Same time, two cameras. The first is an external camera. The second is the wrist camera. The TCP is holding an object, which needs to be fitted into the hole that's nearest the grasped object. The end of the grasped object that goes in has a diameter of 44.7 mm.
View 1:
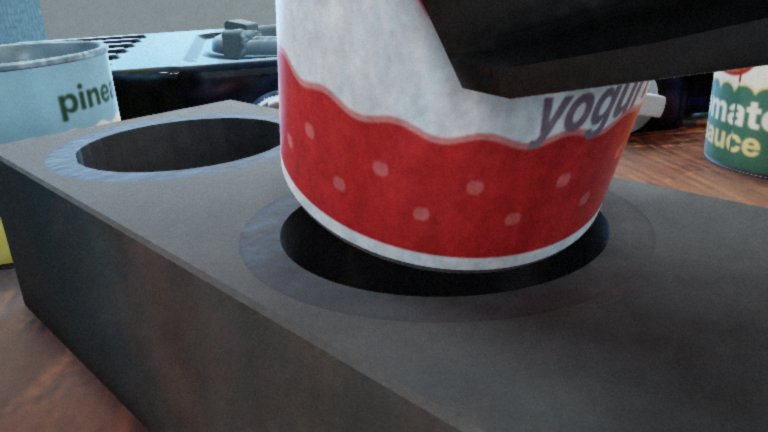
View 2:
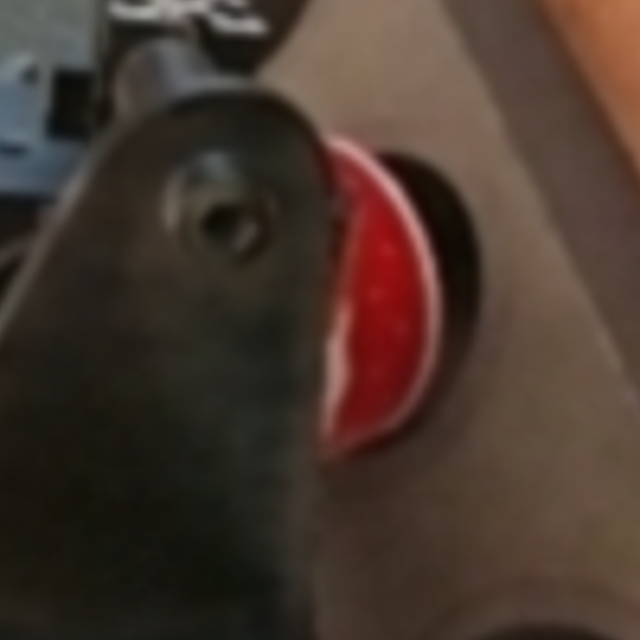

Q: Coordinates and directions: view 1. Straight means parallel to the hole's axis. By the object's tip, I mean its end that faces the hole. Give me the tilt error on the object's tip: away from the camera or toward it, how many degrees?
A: Away from the camera, 19°
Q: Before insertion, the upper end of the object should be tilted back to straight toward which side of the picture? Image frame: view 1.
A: Left
